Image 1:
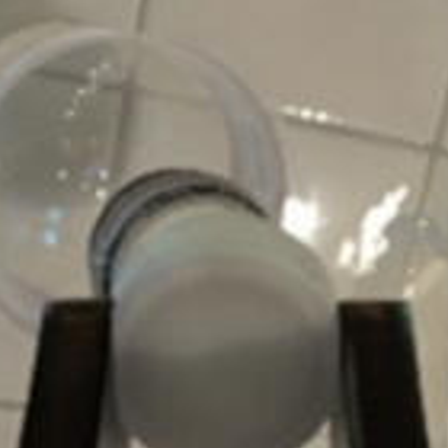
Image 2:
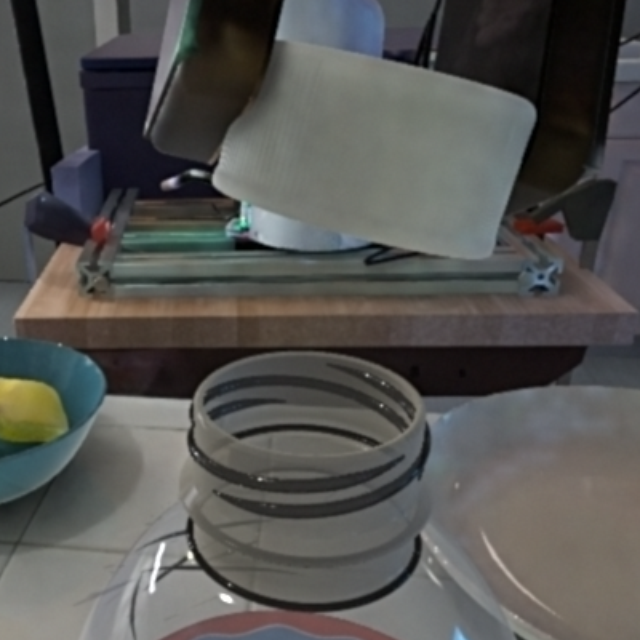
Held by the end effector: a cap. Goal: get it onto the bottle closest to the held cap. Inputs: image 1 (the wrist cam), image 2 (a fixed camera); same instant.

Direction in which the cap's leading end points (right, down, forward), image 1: [0.00, -0.39, 0.92]
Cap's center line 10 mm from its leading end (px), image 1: x=223, y=358
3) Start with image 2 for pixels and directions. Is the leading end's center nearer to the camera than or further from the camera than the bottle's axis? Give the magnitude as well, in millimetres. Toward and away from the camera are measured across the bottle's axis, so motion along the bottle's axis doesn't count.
1.1 mm nearer
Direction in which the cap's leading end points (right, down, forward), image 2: [-0.22, 0.91, 0.34]
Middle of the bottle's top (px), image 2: x=307, y=397
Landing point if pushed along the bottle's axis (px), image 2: x=336, y=404
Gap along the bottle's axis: 19.6 mm
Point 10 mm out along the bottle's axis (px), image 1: x=223, y=309
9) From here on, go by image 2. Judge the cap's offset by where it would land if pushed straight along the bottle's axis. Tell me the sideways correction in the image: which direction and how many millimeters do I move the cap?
Left, 3.0 mm
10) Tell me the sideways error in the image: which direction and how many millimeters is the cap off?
Right, 3.0 mm
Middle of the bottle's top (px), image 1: x=204, y=287
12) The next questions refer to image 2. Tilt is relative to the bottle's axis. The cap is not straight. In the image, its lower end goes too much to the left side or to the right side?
left
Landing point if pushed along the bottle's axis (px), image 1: x=184, y=276
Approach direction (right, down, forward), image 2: [0.03, 0.90, 0.44]
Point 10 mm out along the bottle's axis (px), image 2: x=311, y=308
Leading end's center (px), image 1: x=223, y=320
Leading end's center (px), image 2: x=348, y=217
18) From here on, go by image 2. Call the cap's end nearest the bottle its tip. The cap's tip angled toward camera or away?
toward
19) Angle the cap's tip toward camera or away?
away
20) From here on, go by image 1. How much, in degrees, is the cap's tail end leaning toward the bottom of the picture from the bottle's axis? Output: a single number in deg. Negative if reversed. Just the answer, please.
5
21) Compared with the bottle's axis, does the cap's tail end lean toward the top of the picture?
No
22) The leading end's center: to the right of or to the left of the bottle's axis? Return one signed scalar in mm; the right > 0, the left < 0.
-2.6
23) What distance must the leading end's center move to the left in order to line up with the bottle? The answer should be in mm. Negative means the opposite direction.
-2.6
